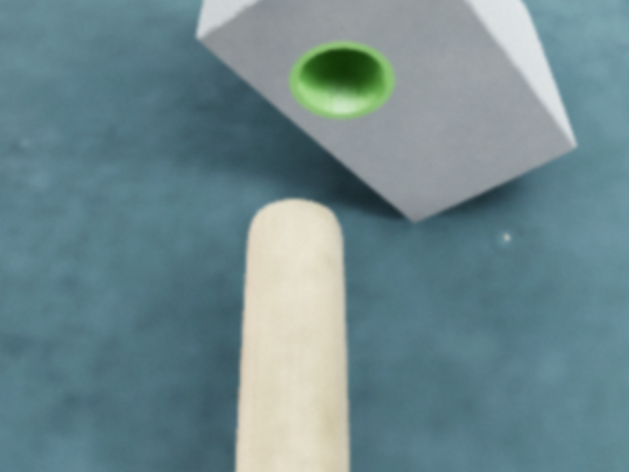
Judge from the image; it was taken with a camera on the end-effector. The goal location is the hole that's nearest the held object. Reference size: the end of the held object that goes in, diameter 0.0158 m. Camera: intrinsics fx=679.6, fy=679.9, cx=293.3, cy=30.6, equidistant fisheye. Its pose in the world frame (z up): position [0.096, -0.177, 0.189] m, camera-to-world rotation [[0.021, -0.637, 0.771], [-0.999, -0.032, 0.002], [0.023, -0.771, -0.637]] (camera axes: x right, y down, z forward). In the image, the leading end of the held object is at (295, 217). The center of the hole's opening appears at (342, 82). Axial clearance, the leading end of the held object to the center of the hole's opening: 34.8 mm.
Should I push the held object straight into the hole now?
Not yet. Move the held object 9 mm to the right and 2 mm further from the camera. Then guide it straight in.

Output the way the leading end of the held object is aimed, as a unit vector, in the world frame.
[1.00, 0.00, -0.02]

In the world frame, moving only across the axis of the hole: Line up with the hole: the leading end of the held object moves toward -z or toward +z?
-z
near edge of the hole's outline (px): (342, 48)
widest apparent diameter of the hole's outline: 89 px
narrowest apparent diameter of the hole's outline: 65 px
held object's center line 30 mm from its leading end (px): (291, 382)
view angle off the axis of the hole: 44°
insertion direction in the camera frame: [0.02, -0.64, 0.77]
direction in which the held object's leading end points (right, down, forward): [0.02, -0.62, 0.78]
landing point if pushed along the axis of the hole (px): (299, 75)
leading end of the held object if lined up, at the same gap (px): (347, 223)
